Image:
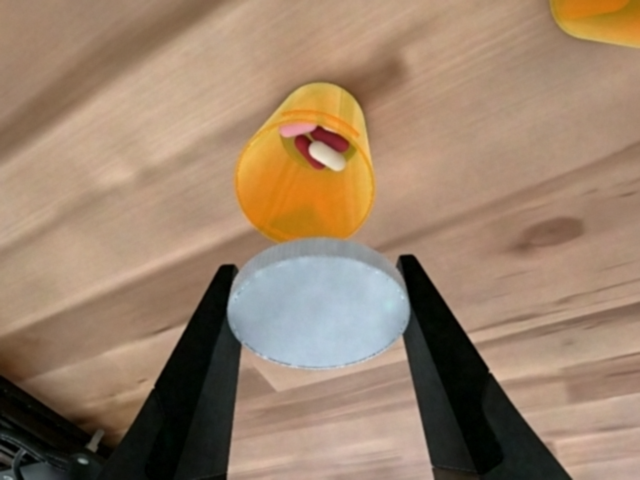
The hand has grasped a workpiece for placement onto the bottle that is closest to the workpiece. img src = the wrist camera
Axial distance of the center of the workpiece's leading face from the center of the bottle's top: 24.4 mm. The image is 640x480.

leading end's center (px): (318, 302)
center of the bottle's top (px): (303, 191)
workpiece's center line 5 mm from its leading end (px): (319, 318)
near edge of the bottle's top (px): (314, 120)
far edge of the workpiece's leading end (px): (306, 350)
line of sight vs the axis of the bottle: 26 deg
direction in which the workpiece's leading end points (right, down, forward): [-0.02, -0.65, 0.76]
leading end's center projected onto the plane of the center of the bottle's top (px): (325, 250)
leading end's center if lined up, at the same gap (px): (291, 236)

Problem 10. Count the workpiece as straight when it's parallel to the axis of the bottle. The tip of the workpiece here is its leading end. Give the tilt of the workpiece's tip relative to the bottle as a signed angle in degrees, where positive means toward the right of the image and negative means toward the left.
-7°

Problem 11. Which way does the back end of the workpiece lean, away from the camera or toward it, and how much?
Away from the camera, 6 degrees.

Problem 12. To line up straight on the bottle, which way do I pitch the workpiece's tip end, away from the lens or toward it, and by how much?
Away from the lens, 6°

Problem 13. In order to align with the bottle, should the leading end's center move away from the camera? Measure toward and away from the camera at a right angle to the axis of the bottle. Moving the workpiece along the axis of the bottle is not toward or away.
no
